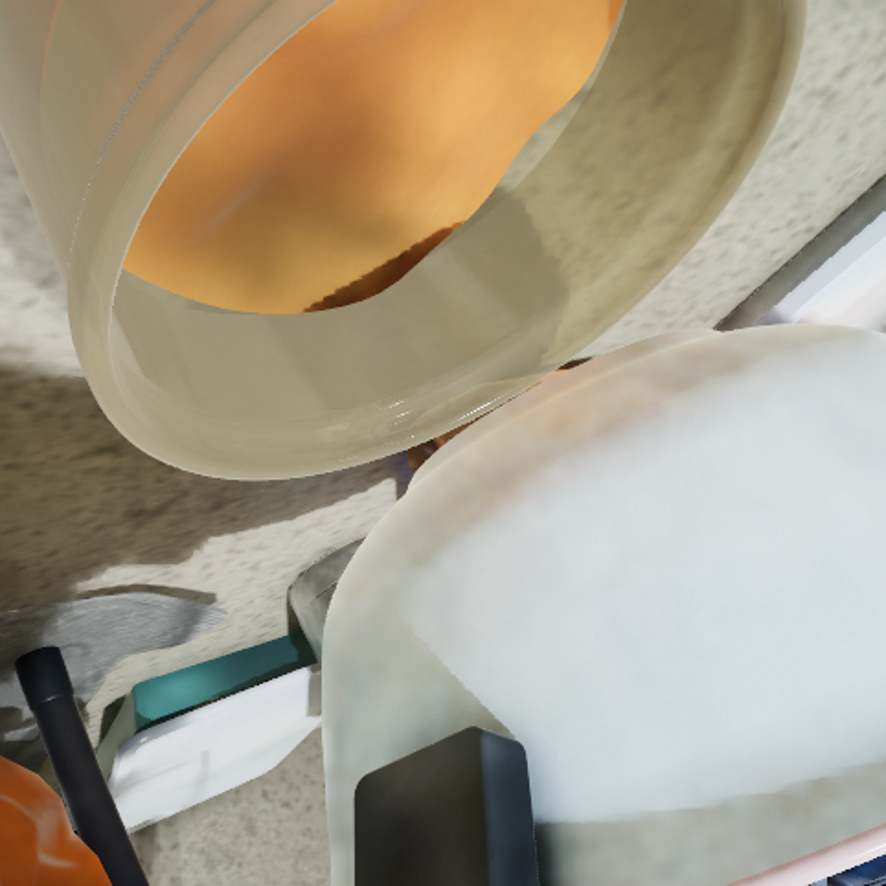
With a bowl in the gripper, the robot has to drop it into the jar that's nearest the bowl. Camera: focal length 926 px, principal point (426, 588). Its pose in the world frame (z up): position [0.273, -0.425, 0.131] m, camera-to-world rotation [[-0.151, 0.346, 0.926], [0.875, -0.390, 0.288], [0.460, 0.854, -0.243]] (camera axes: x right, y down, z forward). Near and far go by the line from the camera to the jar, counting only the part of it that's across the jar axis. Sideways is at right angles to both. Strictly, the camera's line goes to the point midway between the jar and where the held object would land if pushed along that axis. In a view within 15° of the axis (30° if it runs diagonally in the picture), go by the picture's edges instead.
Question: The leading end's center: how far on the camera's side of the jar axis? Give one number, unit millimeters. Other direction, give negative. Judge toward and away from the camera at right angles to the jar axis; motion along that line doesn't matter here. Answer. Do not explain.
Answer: -43.1
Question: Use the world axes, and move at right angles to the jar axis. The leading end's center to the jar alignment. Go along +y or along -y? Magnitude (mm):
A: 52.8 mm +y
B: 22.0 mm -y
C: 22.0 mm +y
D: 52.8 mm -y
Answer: B
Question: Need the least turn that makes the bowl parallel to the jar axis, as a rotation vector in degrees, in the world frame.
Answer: [-2, -8, 0]
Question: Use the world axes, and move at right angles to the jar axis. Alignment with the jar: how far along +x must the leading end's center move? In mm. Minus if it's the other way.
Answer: -37.1
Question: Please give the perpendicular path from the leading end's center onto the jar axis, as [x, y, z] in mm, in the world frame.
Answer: [-37.1, -22.0, 0.0]
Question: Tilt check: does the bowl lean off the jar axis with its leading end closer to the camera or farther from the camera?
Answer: Closer
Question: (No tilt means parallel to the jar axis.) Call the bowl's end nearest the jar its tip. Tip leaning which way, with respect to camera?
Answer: Toward the camera.
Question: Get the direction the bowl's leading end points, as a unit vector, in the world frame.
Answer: [-0.15, 0.03, -0.99]
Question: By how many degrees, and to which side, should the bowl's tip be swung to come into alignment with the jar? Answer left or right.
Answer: 6 degrees, left
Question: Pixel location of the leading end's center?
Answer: (561, 421)
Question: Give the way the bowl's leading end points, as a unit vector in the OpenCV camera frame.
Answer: [-0.41, -0.91, 0.11]
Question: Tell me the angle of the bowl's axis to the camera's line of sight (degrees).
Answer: 78°
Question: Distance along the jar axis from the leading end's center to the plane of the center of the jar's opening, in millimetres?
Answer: 11.3 mm
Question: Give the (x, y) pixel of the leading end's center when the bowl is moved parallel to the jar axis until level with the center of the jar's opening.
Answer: (529, 370)
